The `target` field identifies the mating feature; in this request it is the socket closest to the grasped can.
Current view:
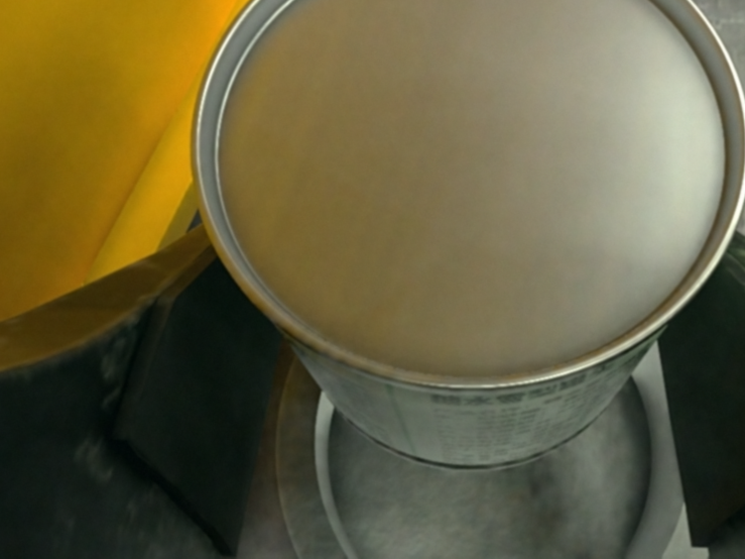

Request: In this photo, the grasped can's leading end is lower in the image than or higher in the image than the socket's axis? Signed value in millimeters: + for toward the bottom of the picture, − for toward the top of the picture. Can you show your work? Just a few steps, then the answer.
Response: Leading end at [471, 289], socket at [505, 430]
Gap along the axis ≈ 6.9 mm
Pushed straight in, it lands at [468, 298]
Its miss has a component of 131.1 px toward the top of the picture
Scale that way ≈ 5.21 px/mm
Offset = 131.1 / 5.21 = 25.2 mm
Answer: -25.2
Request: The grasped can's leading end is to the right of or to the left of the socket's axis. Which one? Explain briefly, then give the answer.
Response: Leading end at [471, 289], socket at [505, 430]
Gap along the axis ≈ 6.9 mm
Pushed straight in, it lands at [468, 298]
Its miss has a component of 36.3 px to the left
Scale that way ≈ 5.12 px/mm
Offset = 36.3 / 5.12 = 7.1 mm
Answer: left
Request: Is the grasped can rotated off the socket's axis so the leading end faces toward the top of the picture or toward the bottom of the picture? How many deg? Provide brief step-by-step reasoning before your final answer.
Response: Leading end at [471, 289]
50 mm back along its center line: [471, 167]
If it were straight, that would be at [499, 193]
The difference has a component of 26.1 px toward the top of the picture
At about 6.77 px/mm, that's 26.1 / 6.77 = 3.9 mm
Its tail end leans asin(3.9 / 50) = 4° that way, so its leading end points toward the bottom of the picture
Answer: 4° down
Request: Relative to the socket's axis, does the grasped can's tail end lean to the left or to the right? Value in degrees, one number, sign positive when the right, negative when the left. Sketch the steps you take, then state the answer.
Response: Leading end at [471, 289]
50 mm back along its center line: [471, 167]
If it were straight, that would be at [499, 193]
The difference has a component of 27.3 px to the left
At about 7.31 px/mm, that's 27.3 / 7.31 = 3.7 mm
Its tail end leans asin(3.7 / 50) = 4° that way, so its leading end points to the right
Answer: -4
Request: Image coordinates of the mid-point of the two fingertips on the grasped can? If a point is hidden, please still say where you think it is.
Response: [472, 183]
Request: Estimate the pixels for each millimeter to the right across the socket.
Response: 5.3
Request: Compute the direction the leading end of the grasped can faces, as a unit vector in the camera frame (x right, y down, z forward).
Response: [-0.01, 0.47, 0.88]
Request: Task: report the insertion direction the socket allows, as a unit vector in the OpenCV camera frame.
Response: [-0.08, 0.39, 0.91]
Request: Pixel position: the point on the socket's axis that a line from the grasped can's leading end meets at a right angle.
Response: [510, 426]
